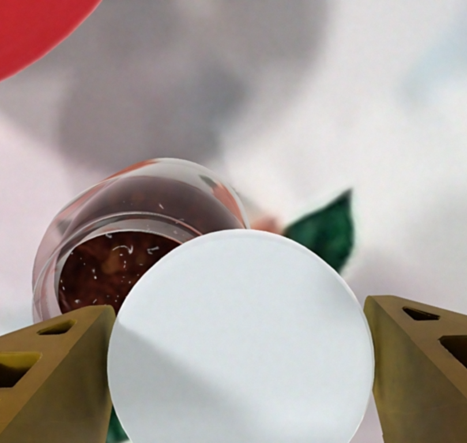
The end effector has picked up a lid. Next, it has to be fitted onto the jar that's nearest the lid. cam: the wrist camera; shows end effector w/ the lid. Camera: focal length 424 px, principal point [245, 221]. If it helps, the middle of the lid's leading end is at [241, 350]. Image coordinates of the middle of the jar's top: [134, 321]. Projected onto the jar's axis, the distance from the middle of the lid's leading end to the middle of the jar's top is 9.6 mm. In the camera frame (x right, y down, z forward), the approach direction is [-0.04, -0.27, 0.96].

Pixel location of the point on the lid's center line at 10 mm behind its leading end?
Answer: [241, 366]
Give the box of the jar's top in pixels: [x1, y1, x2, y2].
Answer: [29, 222, 236, 407]
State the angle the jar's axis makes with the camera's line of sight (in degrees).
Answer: 31
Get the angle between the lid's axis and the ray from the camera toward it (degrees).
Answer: 19
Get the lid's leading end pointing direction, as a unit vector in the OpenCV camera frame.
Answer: [-0.02, -0.03, 1.00]
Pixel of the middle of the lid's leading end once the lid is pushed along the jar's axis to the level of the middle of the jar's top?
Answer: [240, 329]
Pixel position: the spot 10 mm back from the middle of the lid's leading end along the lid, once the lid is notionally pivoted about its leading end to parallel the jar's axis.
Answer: [242, 377]
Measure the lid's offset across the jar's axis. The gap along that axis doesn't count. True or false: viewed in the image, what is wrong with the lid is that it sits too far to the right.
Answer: True
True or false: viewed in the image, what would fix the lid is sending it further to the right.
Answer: False
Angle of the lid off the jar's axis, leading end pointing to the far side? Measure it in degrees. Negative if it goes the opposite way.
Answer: 14
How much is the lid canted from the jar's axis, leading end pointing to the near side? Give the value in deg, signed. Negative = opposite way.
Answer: -14
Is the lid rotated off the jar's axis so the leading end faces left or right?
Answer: Right
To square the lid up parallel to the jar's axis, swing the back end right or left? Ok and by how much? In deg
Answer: 4° right
